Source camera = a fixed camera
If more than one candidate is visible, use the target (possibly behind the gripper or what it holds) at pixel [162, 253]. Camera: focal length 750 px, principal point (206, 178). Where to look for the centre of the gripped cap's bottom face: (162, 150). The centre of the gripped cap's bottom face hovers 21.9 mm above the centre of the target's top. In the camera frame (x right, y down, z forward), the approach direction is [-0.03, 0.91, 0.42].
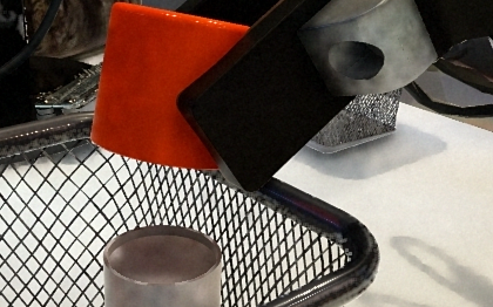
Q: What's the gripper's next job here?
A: Tilt the gripped cap's tail end 9.7° to the left and 11.8° nearer to the camera, pivoting on its leading end. Then slide it straight on.
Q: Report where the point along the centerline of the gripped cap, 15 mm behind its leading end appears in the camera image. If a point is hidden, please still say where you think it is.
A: (176, 71)
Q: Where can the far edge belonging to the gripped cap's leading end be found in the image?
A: (160, 137)
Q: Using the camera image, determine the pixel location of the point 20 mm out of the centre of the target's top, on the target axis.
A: (162, 161)
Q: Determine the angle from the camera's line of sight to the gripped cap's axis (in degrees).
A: 79.1
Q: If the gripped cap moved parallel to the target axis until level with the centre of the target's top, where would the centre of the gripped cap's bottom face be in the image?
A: (162, 251)
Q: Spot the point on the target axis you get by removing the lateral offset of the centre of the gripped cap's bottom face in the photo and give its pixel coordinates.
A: (162, 151)
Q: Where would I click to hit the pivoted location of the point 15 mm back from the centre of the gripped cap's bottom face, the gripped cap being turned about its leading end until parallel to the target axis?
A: (162, 73)
